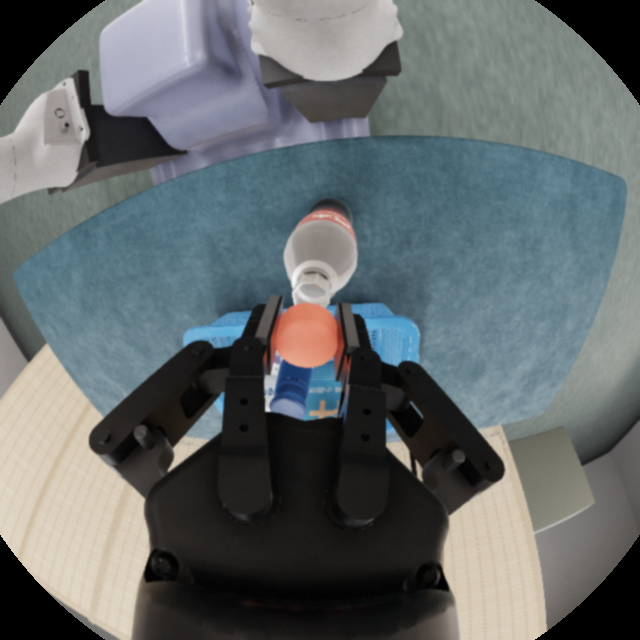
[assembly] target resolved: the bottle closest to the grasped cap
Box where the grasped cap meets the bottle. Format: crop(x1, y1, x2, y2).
crop(250, 230, 370, 350)
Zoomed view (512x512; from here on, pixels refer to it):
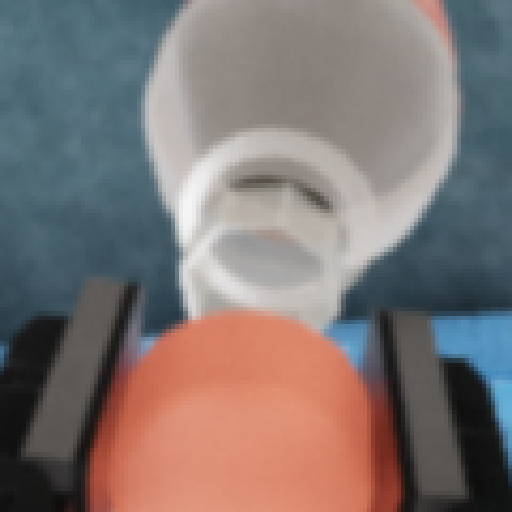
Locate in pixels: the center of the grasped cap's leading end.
(247, 408)
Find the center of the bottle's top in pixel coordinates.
(259, 291)
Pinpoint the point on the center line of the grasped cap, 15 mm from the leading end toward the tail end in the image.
(240, 489)
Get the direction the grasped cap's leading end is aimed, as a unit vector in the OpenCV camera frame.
[0.02, -0.57, 0.82]
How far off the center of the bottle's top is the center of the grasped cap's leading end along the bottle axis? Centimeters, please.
3.1 cm
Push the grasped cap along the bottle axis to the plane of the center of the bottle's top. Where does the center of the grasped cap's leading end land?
(272, 280)
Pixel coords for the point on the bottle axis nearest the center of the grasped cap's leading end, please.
(231, 421)
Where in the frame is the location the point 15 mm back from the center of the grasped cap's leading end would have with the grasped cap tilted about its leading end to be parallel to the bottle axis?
(231, 488)
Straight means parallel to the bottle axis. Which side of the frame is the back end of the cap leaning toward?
Right
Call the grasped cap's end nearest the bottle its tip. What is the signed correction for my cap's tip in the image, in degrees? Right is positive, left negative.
3.6°
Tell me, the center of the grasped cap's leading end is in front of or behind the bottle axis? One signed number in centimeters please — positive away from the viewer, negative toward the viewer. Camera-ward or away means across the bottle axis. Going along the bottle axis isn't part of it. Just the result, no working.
-0.2
